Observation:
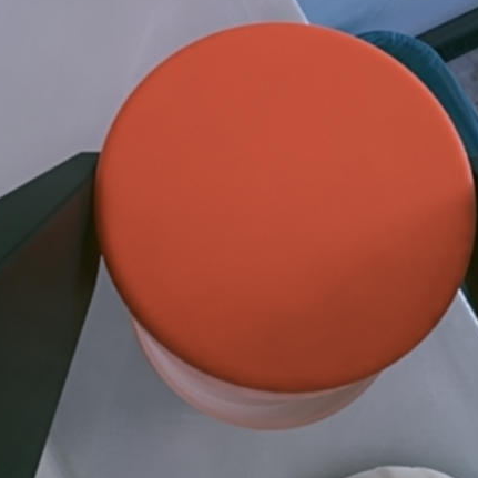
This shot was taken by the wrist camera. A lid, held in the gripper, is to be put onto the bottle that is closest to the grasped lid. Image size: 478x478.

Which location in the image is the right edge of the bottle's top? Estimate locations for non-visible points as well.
(409, 276)
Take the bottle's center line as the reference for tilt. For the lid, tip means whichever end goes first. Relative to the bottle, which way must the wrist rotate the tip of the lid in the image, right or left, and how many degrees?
Left, 4 degrees
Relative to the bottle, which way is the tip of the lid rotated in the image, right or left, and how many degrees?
Right, 4 degrees
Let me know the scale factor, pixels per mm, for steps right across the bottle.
5.8
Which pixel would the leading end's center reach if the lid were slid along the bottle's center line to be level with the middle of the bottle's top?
(272, 219)
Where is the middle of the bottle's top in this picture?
(271, 275)
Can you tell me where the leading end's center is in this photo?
(277, 216)
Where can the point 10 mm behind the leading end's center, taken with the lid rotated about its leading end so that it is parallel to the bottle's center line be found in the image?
(287, 209)
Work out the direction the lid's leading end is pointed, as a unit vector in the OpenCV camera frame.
[-0.04, 0.44, 0.90]
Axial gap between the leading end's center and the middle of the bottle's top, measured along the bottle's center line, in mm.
Can't tell exactly from nearly end-on: about 0 to 13 mm. A look from the side would help.
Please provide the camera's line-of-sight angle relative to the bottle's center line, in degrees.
8
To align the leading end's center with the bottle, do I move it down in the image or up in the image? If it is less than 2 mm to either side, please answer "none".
Down
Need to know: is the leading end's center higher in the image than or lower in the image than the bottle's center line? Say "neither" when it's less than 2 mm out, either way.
Higher
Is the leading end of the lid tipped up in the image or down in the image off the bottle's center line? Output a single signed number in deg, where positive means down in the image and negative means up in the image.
10
